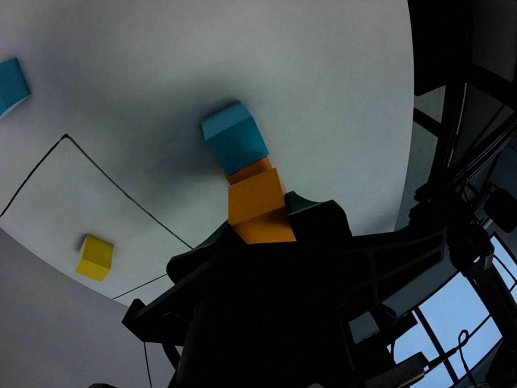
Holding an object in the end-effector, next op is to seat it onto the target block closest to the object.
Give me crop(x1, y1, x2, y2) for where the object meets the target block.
crop(160, 90, 330, 260)
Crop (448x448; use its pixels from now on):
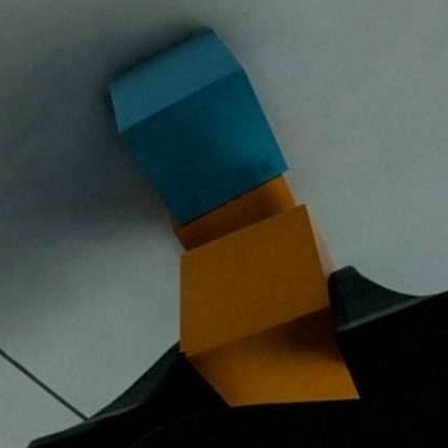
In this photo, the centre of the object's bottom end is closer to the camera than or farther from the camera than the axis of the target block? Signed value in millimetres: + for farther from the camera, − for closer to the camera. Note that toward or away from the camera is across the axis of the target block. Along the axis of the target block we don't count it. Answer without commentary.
-7
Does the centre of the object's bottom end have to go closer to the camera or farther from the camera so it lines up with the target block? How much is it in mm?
7 mm farther
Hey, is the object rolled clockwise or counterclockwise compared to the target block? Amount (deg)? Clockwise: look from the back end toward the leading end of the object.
2 degrees counterclockwise
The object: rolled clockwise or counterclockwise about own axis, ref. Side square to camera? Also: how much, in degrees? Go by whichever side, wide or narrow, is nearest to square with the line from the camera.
17 degrees counterclockwise
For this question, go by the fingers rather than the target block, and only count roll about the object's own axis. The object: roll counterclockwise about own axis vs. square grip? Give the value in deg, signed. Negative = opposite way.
2
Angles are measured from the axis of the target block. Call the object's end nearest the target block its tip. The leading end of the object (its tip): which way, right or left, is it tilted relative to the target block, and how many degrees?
Right, 12°
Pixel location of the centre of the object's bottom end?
(268, 273)
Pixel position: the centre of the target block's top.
(250, 243)
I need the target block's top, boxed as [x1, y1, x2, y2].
[171, 173, 319, 305]
